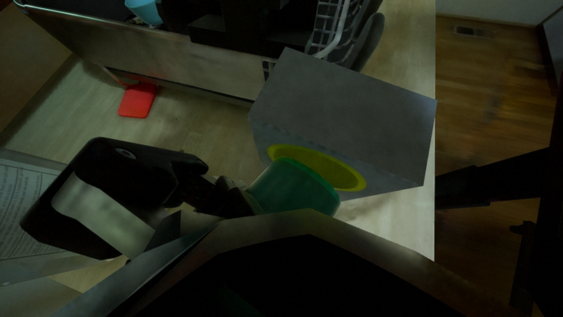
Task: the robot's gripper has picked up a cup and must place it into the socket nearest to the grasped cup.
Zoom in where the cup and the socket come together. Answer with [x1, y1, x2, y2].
[250, 90, 400, 240]
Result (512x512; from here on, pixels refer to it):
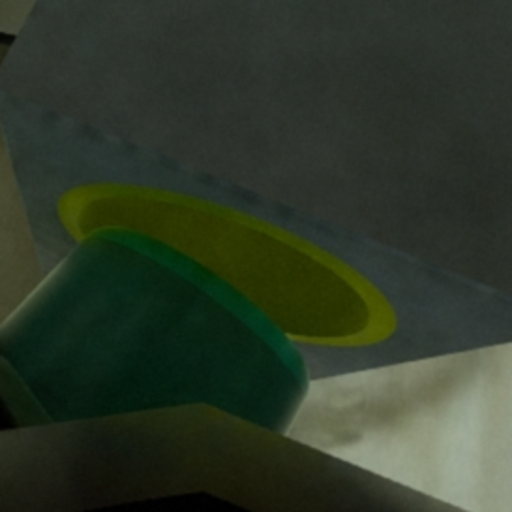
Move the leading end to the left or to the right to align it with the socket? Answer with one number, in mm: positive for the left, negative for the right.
-1.1
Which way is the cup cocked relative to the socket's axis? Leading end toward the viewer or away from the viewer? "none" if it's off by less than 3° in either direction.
none
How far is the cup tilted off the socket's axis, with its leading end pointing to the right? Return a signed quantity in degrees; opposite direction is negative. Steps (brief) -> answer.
Leading end at [194, 308]
20 mm back along its center line: [147, 374]
If it were straight, that would be at [165, 385]
The difference has a component of 20.6 px to the left
At about 4.25 px/mm, that's 20.6 / 4.25 = 4.8 mm
Its rear end leans asin(4.8 / 20) = 14° that way, so its leading end points to the right
Answer: +14
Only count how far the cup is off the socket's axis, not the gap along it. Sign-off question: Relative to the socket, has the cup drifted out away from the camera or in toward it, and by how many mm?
Out away from the camera, 7.0 mm
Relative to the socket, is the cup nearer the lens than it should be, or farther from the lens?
Farther
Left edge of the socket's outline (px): [77, 223]
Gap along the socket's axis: 7.6 mm
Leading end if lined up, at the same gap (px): [201, 303]
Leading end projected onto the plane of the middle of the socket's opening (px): [205, 280]
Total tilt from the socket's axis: 14°
